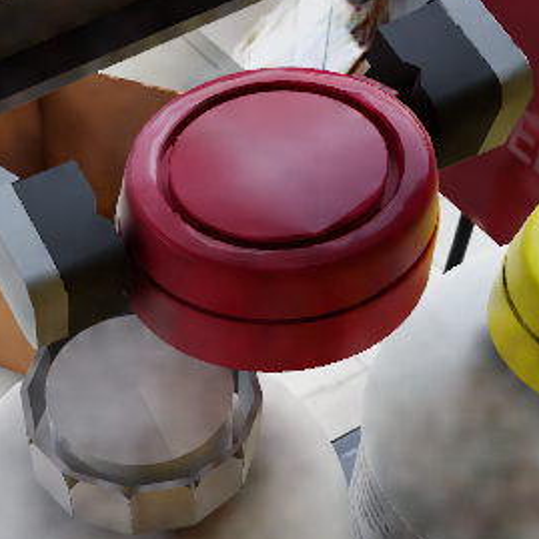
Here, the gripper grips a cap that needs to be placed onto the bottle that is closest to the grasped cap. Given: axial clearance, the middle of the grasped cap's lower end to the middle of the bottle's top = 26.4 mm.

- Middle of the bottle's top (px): (137, 386)
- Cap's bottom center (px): (274, 250)
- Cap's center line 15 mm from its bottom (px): (280, 174)
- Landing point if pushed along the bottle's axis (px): (263, 359)
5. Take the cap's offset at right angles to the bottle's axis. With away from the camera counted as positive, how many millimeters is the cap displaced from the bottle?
5.7 mm
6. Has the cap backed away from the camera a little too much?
Yes
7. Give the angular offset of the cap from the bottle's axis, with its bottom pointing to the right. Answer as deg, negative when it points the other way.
1
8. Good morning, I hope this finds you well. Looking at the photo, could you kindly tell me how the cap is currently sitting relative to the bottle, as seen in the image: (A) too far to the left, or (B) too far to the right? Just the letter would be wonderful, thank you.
B
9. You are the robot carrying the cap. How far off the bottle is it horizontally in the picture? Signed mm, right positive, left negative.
+20.2 mm
